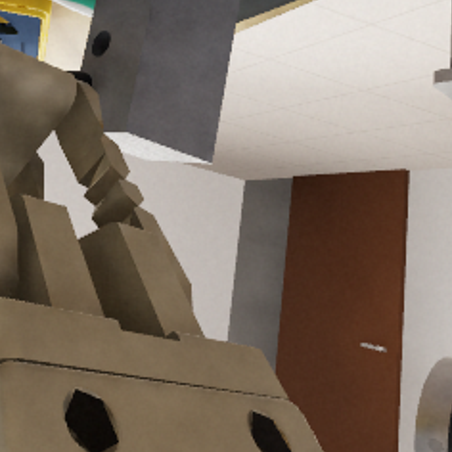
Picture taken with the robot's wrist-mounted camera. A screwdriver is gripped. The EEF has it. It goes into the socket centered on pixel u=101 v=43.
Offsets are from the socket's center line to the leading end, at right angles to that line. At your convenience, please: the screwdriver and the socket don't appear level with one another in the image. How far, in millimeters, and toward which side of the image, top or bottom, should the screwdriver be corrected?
Toward the top, 16.0 mm
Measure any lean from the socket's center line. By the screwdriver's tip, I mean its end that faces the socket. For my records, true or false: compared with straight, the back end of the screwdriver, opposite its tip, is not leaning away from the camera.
True
